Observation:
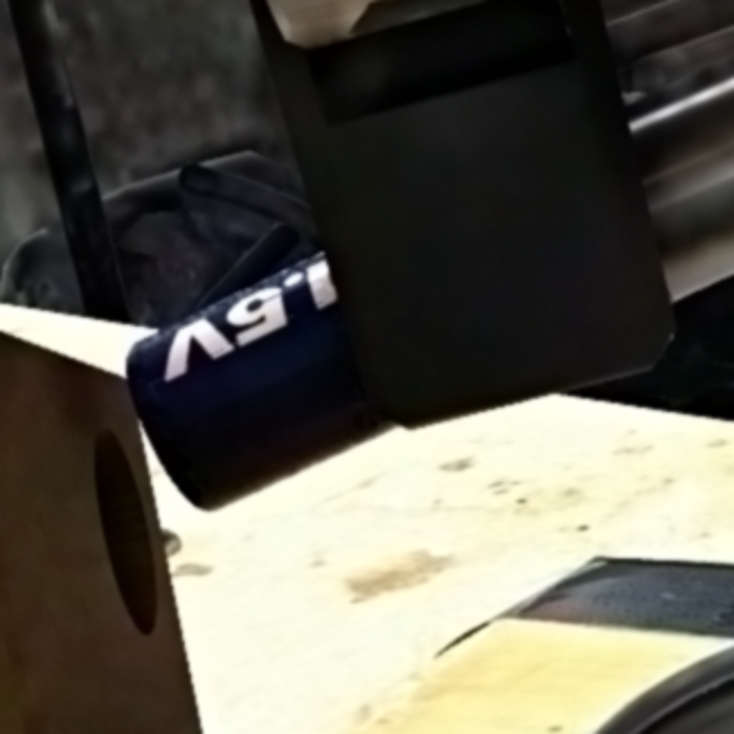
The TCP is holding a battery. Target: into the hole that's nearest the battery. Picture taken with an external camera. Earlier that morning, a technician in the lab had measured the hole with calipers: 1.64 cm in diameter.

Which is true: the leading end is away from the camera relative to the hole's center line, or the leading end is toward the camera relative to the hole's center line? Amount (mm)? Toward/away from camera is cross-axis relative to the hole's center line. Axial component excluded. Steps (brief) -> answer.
Leading end at (168, 430), hole at (126, 530)
Gap along the axis ≈ 5.3 mm
Pushed straight in, it lands at (100, 445)
Its miss has a component of 7.7 px toward the camera
Scale that way ≈ 2.75 px/mm
Offset = 7.7 / 2.75 = 2.8 mm
=> 2.8 mm toward
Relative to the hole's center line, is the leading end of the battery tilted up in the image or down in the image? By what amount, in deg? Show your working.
Leading end at (168, 430)
30 mm back along its center line: (532, 259)
If it were straight, that would be at (561, 346)
The difference has a component of 88.7 px up in the image
At about 13.76 px/mm, that's 88.7 / 13.76 = 6.4 mm
Its tail end leans asin(6.4 / 30) = 12° that way, so its leading end points down in the image
=> 12° down
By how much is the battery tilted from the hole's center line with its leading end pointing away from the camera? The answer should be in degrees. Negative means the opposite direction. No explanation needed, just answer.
+6
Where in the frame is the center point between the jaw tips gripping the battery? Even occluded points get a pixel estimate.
(525, 355)
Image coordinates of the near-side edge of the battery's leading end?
(143, 436)
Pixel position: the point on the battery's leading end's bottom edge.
(206, 516)
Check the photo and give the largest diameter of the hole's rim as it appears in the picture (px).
214
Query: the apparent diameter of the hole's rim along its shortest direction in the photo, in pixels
45
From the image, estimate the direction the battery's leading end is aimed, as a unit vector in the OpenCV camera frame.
[-0.89, 0.40, 0.20]
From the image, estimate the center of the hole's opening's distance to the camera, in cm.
15.9 cm
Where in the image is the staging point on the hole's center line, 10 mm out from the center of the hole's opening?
(252, 504)
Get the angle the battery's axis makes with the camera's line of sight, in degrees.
75
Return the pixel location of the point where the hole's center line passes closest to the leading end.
(193, 516)
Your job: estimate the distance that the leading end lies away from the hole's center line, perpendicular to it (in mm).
7.3
